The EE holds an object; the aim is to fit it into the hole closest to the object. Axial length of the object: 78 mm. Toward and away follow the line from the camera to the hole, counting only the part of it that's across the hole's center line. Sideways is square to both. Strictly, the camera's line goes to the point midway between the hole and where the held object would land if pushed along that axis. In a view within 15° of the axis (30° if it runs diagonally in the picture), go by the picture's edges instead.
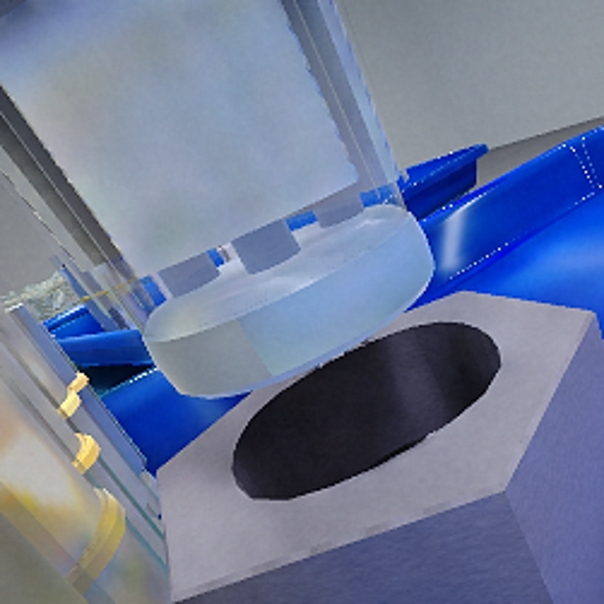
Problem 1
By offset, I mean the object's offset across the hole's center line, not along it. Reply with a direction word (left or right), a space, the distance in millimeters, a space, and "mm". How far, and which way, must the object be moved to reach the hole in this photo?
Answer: right 1.6 mm

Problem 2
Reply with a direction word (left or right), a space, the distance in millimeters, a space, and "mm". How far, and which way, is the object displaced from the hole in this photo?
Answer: left 1.6 mm

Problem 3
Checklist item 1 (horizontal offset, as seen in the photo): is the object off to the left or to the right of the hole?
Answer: Left

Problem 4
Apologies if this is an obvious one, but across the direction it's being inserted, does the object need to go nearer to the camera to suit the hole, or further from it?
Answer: further

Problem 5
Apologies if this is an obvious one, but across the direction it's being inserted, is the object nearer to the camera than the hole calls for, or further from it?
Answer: nearer

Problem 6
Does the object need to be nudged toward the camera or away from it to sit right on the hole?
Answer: Away from it
